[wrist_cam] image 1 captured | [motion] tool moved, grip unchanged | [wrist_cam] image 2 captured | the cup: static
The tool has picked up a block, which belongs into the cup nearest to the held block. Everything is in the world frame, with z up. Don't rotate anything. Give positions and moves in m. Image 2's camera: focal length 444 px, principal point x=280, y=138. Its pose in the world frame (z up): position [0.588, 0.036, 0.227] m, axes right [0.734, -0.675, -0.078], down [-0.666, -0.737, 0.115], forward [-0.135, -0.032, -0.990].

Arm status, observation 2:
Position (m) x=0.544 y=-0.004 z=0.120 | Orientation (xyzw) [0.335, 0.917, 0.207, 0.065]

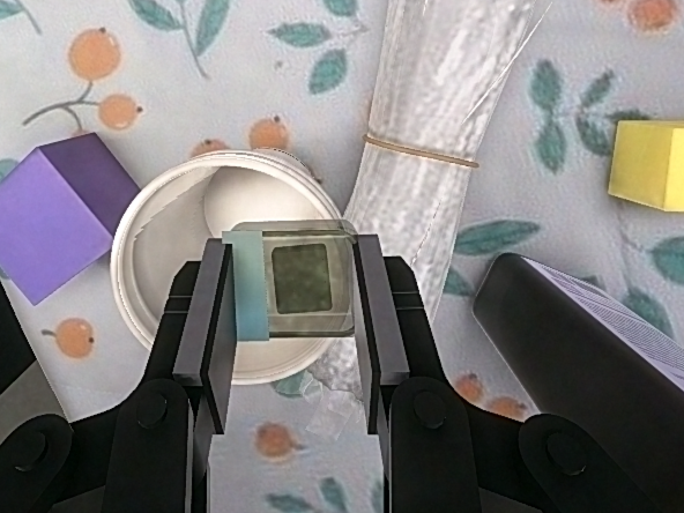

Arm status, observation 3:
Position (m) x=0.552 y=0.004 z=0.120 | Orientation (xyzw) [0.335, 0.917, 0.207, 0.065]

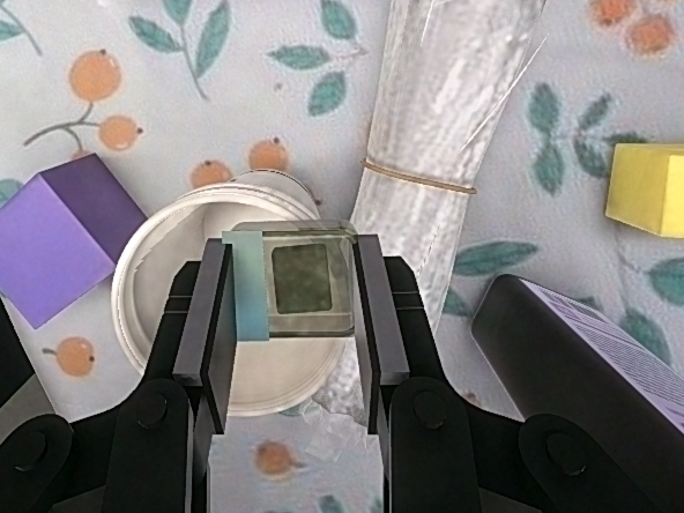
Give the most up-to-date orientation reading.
[0.335, 0.917, 0.207, 0.065]
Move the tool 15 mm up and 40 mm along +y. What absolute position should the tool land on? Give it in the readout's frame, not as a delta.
x=0.552 y=0.044 z=0.135
